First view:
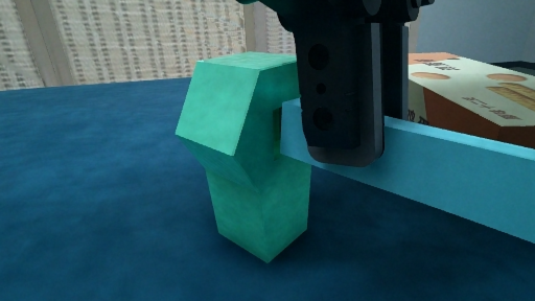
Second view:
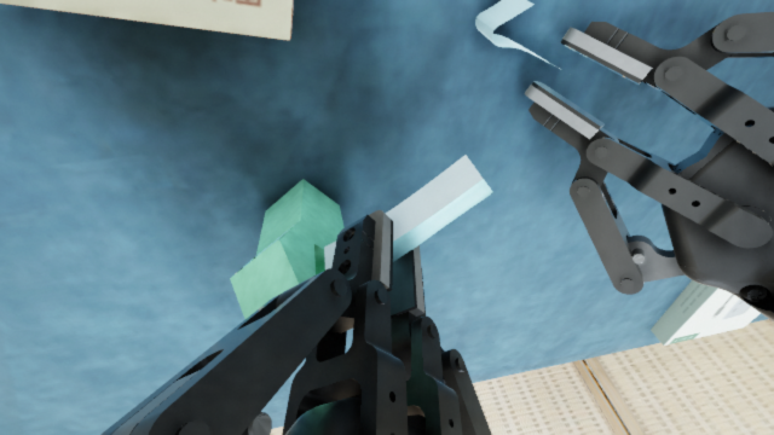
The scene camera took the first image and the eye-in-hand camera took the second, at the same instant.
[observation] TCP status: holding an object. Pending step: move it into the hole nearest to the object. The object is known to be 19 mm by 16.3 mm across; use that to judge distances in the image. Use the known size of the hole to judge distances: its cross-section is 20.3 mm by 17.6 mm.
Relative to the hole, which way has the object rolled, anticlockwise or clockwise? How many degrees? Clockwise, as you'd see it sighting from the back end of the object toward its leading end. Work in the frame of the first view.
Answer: clockwise, 4°

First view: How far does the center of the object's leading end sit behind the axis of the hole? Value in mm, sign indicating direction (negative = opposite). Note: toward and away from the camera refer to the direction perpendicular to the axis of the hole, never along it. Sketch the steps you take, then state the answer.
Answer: The first view: leading end at (295, 123), hole at (287, 129)
The second view: leading end at (337, 269), hole at (328, 267)
Let g be the gap along the axis, d the offset away from the first view's camera, and s the offset downward in the first view
s ≈ -2.9 mm
In the first view it looks 2.0 mm out along the axis: 0.82 g + 0.57 d + 0.01 s = 2.0
In the second view it looks 3.2 mm across the axis (down is positive): -0.96 d - 0.28 s = 3.2
Solving: g = 4.2 mm, d = -2.5 mm
Final answer: -2.5

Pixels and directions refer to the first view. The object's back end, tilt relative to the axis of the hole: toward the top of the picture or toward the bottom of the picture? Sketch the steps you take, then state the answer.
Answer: Leading end at (295, 123)
50 mm back along its center line: (439, 165)
If it were straight, that would be at (440, 160)
The difference has a component of 5.2 px toward the bottom of the picture
At about 3.64 px/mm, that's 5.2 / 3.64 = 1.4 mm
Its back end leans asin(1.4 / 50) = 2° that way, so its leading end points toward the top of the picture
Final answer: down

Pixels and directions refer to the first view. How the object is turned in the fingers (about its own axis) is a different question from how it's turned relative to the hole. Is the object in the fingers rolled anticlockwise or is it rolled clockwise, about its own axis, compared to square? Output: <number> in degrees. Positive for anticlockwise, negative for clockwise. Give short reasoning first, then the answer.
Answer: Across its leading end, its midline runs from (293, 147) to (296, 98)
Square in the fingers, that would run from (293, 147) to (297, 98)
So it's rolled about 2° anticlockwise
Final answer: +2

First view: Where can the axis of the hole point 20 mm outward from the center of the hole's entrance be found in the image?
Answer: (333, 141)

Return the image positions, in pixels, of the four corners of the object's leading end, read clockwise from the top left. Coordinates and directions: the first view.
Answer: (282, 102), (309, 95), (306, 141), (279, 153)

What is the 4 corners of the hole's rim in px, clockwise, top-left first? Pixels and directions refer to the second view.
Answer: (314, 243), (339, 259), (343, 291), (315, 277)

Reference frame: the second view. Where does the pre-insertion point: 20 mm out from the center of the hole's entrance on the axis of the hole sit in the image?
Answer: (360, 244)

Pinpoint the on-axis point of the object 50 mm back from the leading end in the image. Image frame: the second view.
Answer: (424, 207)

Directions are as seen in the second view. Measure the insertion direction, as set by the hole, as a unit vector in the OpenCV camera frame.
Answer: [-0.77, 0.56, 0.32]

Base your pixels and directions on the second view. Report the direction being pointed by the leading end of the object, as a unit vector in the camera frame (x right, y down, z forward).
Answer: [-0.77, 0.57, 0.29]

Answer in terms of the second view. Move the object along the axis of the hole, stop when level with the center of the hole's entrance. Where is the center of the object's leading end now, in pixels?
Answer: (331, 274)

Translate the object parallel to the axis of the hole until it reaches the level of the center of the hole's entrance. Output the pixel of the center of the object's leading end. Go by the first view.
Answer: (286, 121)

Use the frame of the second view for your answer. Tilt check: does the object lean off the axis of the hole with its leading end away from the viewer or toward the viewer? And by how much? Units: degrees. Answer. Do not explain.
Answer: toward, 2°

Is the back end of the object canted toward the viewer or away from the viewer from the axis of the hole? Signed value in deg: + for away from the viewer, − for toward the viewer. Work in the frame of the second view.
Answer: +2

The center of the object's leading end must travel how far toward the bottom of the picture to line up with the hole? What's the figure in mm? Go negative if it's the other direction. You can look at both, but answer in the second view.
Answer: -3.2

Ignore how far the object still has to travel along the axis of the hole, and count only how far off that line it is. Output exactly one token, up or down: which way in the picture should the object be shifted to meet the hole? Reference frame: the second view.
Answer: up
